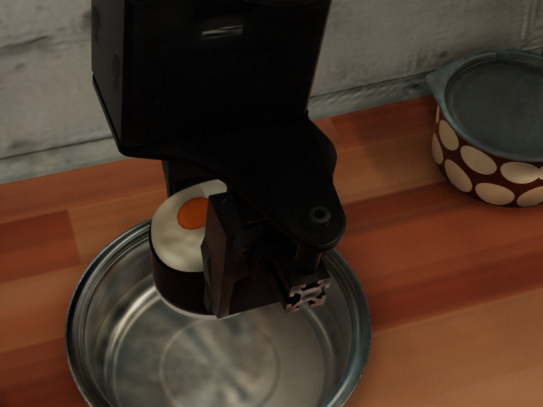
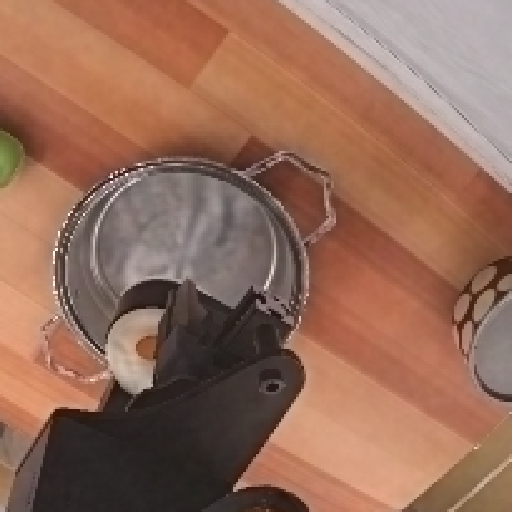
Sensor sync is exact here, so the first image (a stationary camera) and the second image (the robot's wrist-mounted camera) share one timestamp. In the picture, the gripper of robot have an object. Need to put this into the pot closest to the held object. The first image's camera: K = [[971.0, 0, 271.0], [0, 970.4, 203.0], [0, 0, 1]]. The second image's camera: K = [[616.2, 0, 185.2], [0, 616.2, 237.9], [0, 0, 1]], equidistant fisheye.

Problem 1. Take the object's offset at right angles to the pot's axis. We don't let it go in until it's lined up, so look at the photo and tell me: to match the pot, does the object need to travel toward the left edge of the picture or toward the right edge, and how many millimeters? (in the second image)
Toward the right edge, 0.7 mm
